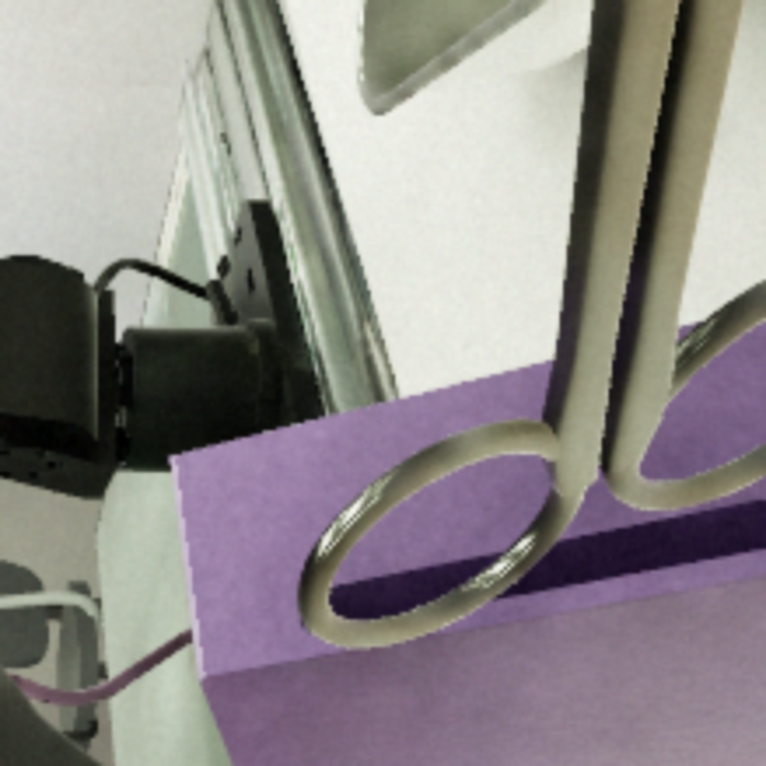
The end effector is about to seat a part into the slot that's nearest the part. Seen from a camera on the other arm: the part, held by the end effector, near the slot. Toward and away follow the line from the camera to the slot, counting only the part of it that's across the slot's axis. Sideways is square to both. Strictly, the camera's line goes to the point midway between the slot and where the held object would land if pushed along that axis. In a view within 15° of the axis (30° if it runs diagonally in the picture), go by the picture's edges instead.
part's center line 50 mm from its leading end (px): (640, 171)
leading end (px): (582, 553)
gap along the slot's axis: 9 mm
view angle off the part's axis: 31.7°
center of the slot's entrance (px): (587, 558)

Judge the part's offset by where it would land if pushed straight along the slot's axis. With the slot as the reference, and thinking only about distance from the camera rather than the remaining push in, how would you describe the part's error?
Closer to the camera than the target

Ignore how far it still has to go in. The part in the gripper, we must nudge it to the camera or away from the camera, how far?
Away from the camera, 5 mm.
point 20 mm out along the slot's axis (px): (601, 442)

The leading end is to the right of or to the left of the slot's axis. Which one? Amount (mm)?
left, 1 mm

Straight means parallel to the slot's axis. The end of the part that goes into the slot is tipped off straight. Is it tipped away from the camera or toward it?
away

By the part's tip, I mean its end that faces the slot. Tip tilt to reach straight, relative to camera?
3.0° toward the camera.

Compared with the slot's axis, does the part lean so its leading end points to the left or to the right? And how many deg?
left, 0.9°
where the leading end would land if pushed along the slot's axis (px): (577, 598)
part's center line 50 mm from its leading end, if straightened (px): (630, 145)

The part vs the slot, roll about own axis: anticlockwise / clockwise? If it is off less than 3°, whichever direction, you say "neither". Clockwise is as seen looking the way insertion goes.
anticlockwise

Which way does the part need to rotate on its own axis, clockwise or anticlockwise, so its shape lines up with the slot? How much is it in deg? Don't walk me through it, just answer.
clockwise, 17.8°
